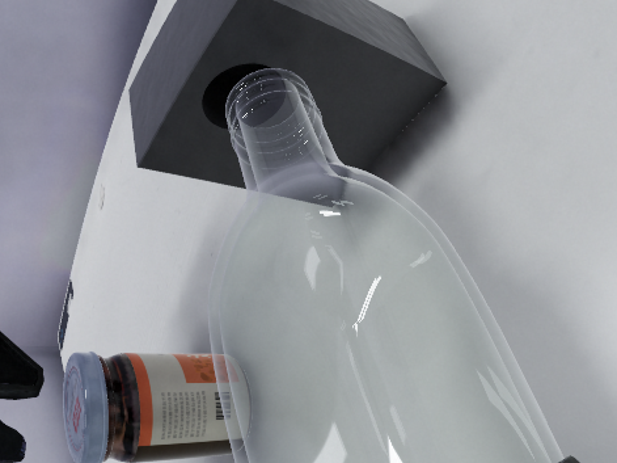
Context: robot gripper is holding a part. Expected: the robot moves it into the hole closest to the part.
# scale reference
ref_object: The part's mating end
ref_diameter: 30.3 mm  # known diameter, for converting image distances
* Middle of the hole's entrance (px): (244, 98)
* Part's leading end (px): (266, 101)
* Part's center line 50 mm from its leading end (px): (302, 202)
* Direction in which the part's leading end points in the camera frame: [-0.33, -0.80, 0.51]
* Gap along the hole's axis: 10.3 mm
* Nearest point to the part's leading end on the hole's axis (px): (250, 116)
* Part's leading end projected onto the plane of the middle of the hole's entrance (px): (260, 84)
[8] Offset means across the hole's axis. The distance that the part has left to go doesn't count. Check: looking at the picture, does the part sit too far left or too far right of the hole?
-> Too far right
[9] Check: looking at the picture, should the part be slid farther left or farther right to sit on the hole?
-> Farther left
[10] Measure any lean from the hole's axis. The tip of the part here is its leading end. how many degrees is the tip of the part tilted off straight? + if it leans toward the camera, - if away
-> -4.5°
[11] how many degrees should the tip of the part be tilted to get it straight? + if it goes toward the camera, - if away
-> +4.5°
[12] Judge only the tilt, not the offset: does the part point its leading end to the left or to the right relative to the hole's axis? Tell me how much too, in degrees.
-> Right, 0.4°
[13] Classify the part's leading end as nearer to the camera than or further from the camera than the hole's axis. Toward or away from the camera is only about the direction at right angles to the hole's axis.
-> Nearer
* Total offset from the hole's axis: 8.0 mm
